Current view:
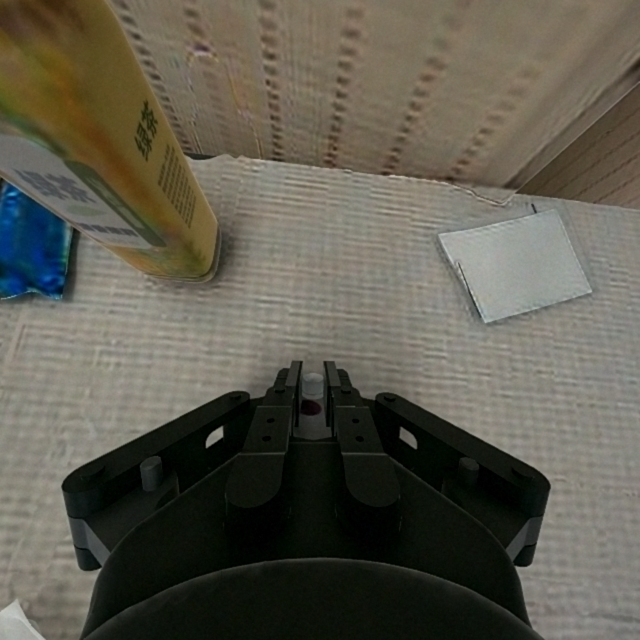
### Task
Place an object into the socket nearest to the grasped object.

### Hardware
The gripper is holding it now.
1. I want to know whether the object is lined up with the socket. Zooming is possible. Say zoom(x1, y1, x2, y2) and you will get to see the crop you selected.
zoom(270, 340, 370, 440)
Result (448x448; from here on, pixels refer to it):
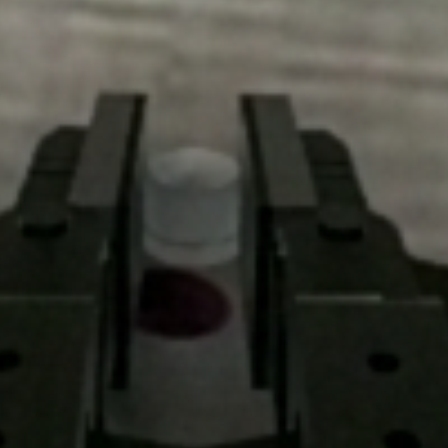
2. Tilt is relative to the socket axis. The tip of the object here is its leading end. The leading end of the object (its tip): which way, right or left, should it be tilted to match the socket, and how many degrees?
Left, 7°
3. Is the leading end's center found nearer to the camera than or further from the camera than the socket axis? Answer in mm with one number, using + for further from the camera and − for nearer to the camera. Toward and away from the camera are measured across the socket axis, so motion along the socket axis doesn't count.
1
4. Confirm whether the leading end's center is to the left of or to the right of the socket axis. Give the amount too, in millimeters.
2 mm right
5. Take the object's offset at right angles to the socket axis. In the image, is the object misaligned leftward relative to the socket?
No
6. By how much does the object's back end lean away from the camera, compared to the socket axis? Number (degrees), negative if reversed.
1
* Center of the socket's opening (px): (170, 301)
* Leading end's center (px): (192, 239)
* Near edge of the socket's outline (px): (165, 335)
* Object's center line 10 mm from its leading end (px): (194, 172)
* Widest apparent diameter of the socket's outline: 110 px
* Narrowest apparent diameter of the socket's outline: 64 px
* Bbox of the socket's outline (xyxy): [116, 269, 224, 335]
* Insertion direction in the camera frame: [-0.15, 0.95, 0.26]
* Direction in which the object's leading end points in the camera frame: [-0.03, 0.97, 0.25]
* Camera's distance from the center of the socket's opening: 16.6 cm
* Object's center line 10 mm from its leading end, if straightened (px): (203, 173)
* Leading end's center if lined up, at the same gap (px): (180, 239)
